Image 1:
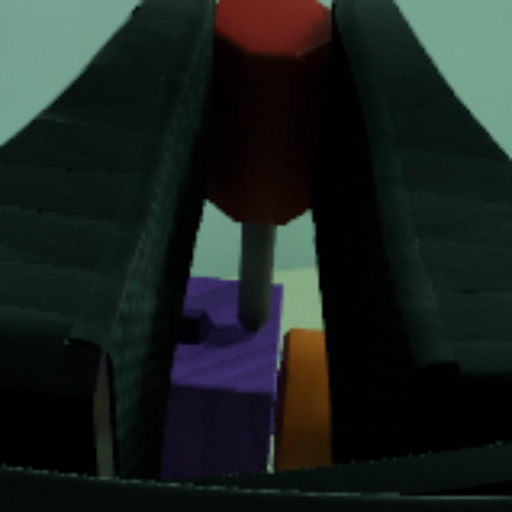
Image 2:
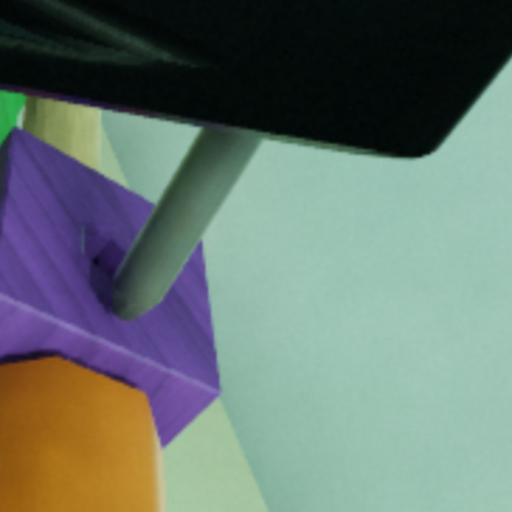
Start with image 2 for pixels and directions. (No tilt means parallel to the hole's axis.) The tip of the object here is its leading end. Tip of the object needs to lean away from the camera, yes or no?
No

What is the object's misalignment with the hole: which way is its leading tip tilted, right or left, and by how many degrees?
Right, 9 degrees

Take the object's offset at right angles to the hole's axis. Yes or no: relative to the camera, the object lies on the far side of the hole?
No

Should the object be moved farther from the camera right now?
Yes

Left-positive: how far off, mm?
-3.8 mm
